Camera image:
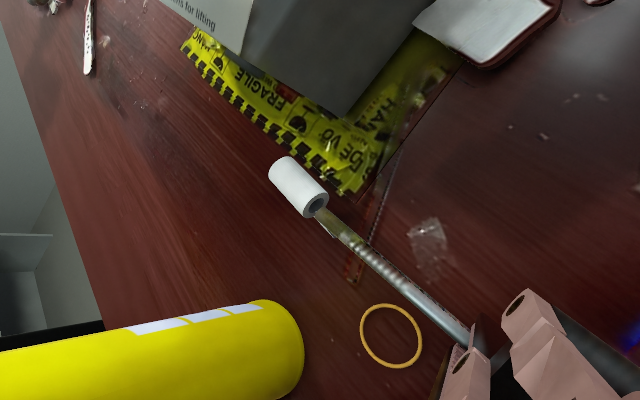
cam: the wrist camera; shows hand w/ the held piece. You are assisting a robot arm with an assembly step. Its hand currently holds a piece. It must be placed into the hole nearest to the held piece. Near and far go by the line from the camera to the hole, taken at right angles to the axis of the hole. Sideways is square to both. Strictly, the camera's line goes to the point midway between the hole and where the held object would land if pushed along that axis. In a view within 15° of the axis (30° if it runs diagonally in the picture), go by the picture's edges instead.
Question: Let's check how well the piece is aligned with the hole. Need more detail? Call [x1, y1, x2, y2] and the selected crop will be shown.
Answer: [270, 180, 370, 280]
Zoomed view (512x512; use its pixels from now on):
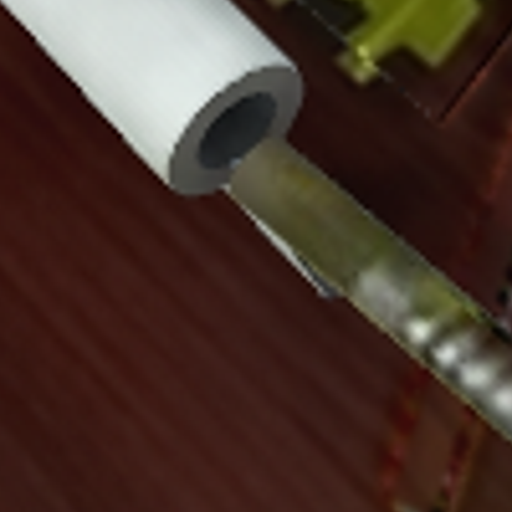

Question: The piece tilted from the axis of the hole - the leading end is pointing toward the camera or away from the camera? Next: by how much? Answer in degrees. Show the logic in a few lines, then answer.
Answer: Leading end at x=255, y=166
20 mm back along its center line: x=409, y=297
If it were straight, that would be at x=390, y=309
The difference has a component of 6.7 px away from the camera
At about 3.84 px/mm, that's 6.7 / 3.84 = 1.7 mm
Its rear end leans asin(1.7 / 20) = 5° that way, so its leading end points toward the camera
Answer: Toward, 5°

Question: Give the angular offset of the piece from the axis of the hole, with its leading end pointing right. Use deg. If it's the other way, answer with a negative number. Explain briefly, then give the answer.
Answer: Leading end at x=255, y=166
20 mm back along its center line: x=409, y=297
If it were straight, that would be at x=390, y=309
The difference has a component of 22.5 px right
At about 10.98 px/mm, that's 22.5 / 10.98 = 2.0 mm
Its rear end leans asin(2.0 / 20) = 6° that way, so its leading end points left
Answer: -6

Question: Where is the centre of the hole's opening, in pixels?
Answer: x=236, y=131

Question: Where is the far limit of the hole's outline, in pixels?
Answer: x=252, y=148

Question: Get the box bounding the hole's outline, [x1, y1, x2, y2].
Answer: [196, 92, 276, 169]

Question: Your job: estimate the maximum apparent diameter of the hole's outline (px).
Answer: 100 px

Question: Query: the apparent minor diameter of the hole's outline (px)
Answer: 47 px

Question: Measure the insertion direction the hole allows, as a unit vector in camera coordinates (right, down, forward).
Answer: [-0.61, -0.63, 0.48]

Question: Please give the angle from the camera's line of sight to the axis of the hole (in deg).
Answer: 62°

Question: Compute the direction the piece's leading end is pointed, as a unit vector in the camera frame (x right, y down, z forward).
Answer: [-0.71, -0.59, 0.39]

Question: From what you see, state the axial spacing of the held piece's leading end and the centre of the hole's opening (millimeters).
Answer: 4.0 mm

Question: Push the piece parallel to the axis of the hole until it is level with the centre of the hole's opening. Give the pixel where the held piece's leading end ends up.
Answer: x=229, y=139

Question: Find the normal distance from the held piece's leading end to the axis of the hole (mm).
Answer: 1.1 mm
